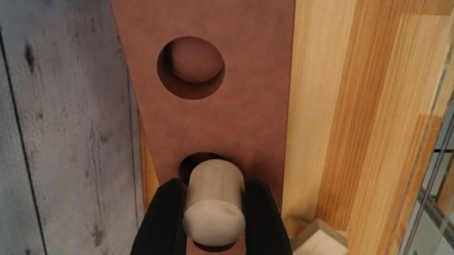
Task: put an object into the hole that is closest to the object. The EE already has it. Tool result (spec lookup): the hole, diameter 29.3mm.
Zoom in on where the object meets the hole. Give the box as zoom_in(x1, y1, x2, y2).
zoom_in(130, 105, 280, 255)
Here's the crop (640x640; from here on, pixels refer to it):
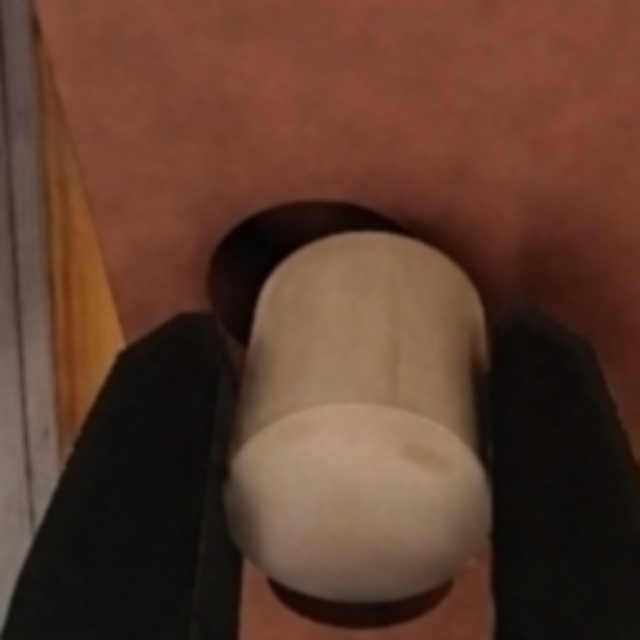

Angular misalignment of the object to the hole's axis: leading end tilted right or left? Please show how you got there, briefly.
Leading end at (370, 323)
30 mm back along its center line: (358, 509)
If it were straight, that would be at (365, 528)
The difference has a component of 8.4 px left
At about 9.64 px/mm, that's 8.4 / 9.64 = 0.9 mm
Its rear end leans asin(0.9 / 30) = 2° that way, so its leading end points right
Answer: right

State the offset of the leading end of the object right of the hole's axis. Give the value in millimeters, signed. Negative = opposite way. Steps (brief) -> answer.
Leading end at (370, 323), hole at (321, 289)
Gap along the axis ≈ 5.9 mm
Pushed straight in, it lands at (370, 290)
Its miss has a component of 49.4 px right
Scale that way ≈ 7.82 px/mm
Offset = 49.4 / 7.82 = 6.3 mm
Answer: 6.3

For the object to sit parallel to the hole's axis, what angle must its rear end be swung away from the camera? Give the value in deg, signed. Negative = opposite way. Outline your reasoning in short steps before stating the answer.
Leading end at (370, 323)
30 mm back along its center line: (358, 509)
If it were straight, that would be at (365, 528)
The difference has a component of 17.8 px towards the camera
At about 6.11 px/mm, that's 17.8 / 6.11 = 2.9 mm
Its rear end leans asin(2.9 / 30) = 6° that way, so its leading end points away from the camera
Answer: 6

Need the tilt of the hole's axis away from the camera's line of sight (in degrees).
43°
